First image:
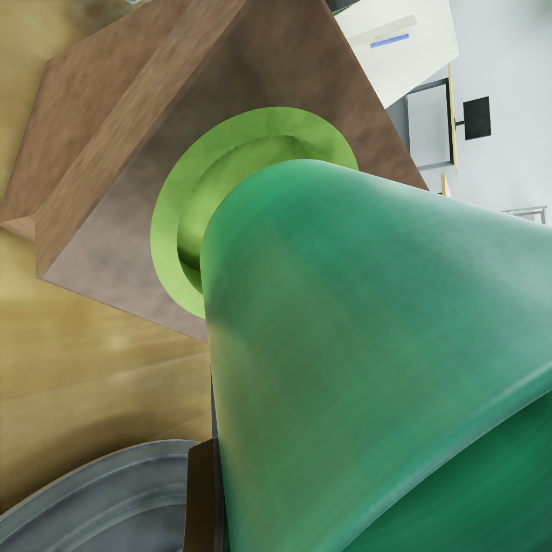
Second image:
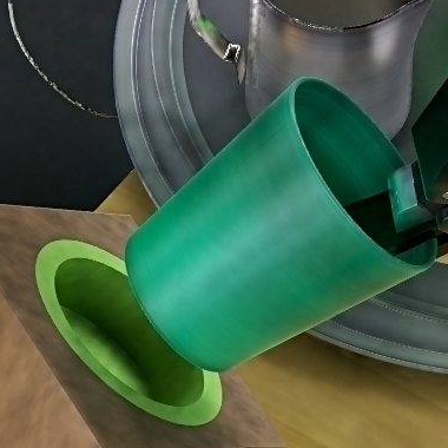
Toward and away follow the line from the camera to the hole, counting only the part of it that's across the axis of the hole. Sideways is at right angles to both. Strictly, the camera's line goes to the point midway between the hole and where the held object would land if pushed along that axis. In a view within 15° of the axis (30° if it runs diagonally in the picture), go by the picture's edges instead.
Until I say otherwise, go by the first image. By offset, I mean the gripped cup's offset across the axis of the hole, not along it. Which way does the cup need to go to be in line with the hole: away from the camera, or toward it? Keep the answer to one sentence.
It needs to go away from the camera.
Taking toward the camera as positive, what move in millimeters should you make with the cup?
-5.7 mm
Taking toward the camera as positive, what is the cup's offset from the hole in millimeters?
5.7 mm
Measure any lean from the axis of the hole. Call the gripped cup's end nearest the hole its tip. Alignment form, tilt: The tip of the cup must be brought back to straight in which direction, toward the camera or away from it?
The tip must be brought back 8° toward the camera.
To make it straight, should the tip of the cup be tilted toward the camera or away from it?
The tip should be tilted 8° toward the camera.
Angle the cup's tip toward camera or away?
toward
